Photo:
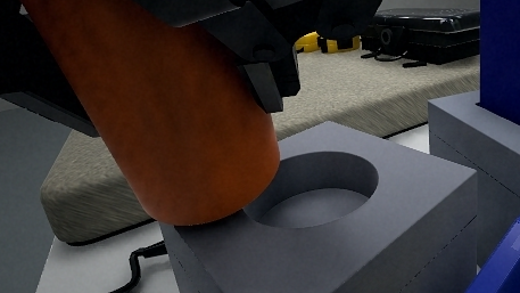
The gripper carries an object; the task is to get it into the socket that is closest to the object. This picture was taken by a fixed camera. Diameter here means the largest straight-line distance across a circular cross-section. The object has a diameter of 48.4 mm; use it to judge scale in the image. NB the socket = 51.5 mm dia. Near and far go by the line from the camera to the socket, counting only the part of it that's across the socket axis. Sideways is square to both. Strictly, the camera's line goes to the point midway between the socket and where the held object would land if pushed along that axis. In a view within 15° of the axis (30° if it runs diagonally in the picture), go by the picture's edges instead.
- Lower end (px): (214,169)
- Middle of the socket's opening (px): (311,182)
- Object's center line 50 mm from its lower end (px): (166,47)
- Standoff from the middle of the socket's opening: 11.4 mm
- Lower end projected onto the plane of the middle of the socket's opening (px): (220,196)

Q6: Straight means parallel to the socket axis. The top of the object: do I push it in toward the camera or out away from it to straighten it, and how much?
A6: Out away from the camera, 16.4 degrees

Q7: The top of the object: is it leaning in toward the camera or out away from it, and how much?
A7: In toward the camera, 16.4 degrees
